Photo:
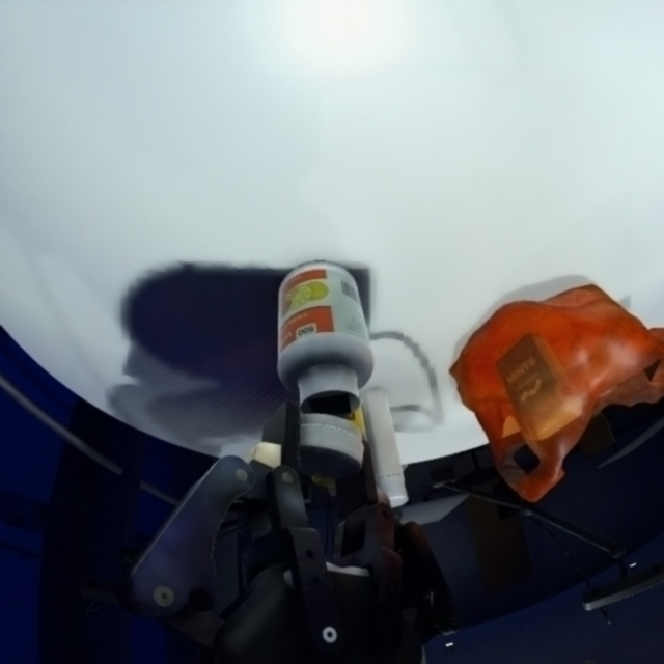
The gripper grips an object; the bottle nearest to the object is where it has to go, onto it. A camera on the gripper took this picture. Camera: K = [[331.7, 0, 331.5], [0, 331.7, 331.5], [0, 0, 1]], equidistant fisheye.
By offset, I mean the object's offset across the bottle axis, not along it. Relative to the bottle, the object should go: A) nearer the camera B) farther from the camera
B
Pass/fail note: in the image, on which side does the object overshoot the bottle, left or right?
Left
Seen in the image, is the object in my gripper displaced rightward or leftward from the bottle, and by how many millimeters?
Leftward, 4.1 mm
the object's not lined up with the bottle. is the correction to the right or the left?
to the right
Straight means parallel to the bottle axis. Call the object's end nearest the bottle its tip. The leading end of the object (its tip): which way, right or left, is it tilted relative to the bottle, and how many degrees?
Right, 13°
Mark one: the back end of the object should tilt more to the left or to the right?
right
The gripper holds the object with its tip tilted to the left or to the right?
The tip is tilted to the right.
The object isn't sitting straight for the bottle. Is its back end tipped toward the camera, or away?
Toward
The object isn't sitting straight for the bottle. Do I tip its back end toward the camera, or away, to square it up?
Away
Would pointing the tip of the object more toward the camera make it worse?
No
